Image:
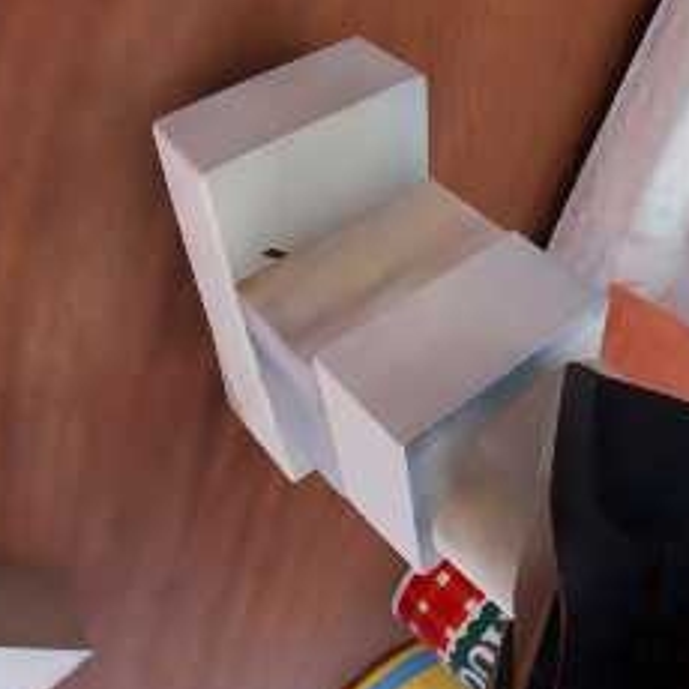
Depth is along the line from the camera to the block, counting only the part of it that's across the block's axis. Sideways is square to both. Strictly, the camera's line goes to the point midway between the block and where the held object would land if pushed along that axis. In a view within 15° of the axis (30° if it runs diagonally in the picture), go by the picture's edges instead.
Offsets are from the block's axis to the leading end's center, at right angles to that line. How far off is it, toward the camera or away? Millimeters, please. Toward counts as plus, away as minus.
-2 mm
